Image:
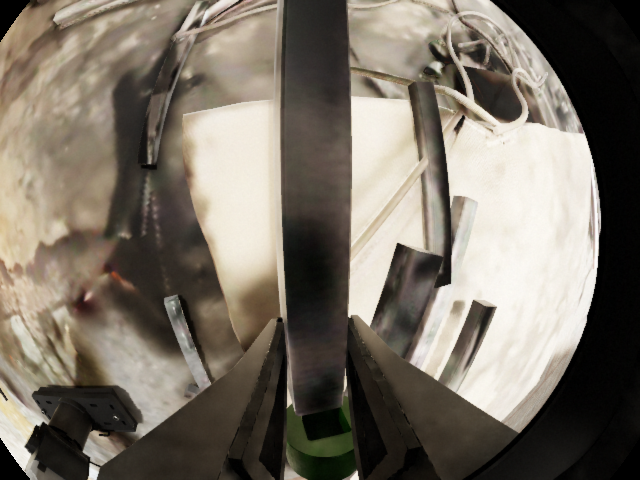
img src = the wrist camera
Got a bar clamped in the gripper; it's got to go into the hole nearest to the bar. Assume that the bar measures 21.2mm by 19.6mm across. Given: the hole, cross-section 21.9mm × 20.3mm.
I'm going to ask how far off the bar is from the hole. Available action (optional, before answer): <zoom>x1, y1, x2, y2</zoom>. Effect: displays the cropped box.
<zoom>170, 200, 450, 480</zoom>
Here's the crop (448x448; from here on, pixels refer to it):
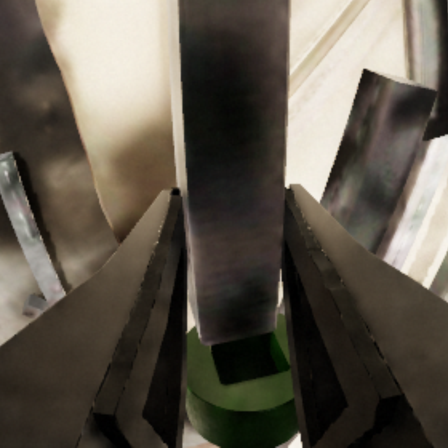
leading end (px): (230, 314)
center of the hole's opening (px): (247, 354)
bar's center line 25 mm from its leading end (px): (229, 251)
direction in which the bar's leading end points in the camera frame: [0.01, 0.97, 0.24]
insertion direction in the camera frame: [0.01, 0.97, 0.23]
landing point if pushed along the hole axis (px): (232, 355)
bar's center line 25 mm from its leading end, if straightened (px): (228, 250)
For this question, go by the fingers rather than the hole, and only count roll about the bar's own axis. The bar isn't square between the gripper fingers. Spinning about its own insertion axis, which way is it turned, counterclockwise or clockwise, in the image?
counterclockwise
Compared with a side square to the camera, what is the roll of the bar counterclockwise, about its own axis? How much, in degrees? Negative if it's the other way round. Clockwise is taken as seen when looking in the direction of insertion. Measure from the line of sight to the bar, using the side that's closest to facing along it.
14
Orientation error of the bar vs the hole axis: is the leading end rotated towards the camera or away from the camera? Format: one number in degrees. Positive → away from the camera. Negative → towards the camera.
1
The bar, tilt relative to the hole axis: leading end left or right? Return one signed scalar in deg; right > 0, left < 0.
0
